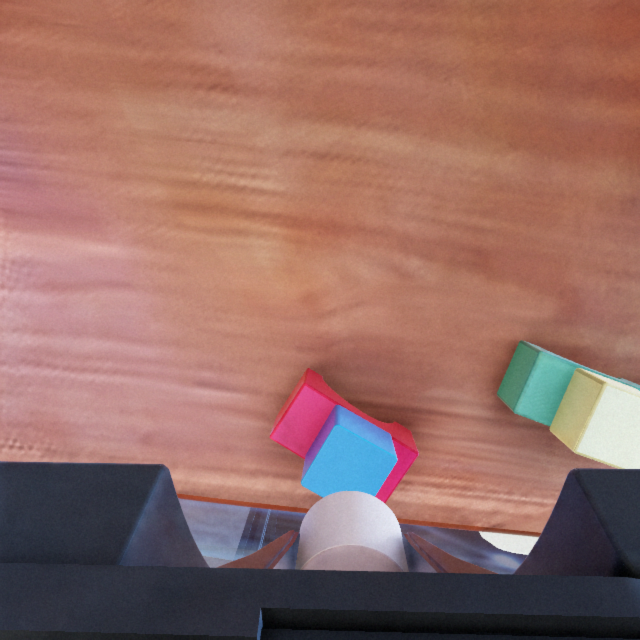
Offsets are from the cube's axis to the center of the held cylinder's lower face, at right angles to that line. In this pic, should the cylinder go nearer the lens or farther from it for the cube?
Farther
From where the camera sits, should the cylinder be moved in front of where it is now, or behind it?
behind
